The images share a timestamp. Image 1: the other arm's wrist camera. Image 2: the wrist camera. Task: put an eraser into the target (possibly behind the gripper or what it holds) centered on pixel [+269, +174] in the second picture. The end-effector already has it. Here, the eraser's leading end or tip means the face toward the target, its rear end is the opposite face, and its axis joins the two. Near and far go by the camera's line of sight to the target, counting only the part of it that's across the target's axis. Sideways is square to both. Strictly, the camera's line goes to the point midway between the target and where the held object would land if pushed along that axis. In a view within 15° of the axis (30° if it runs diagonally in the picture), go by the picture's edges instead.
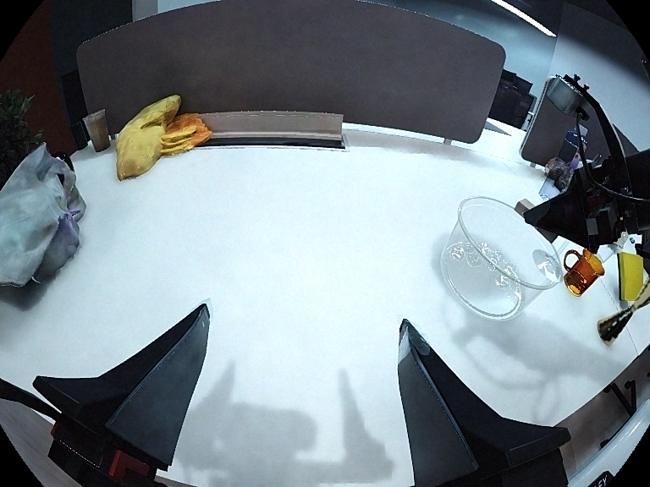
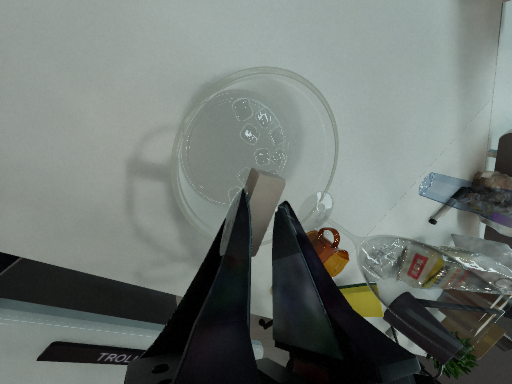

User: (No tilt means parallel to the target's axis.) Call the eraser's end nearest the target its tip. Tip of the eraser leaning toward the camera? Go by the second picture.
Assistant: No

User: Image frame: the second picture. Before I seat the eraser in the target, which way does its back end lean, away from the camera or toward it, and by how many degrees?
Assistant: Toward the camera, by 4 degrees.

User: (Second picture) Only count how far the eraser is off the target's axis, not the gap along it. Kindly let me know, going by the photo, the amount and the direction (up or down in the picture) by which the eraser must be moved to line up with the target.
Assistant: Up, 28.2 mm

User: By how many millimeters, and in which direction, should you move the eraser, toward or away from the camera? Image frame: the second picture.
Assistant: 18.9 mm away from the camera

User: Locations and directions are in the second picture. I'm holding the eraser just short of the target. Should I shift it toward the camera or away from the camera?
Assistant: I should shift it away from the camera.

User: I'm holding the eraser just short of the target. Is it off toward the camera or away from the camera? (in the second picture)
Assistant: It's off toward the camera.
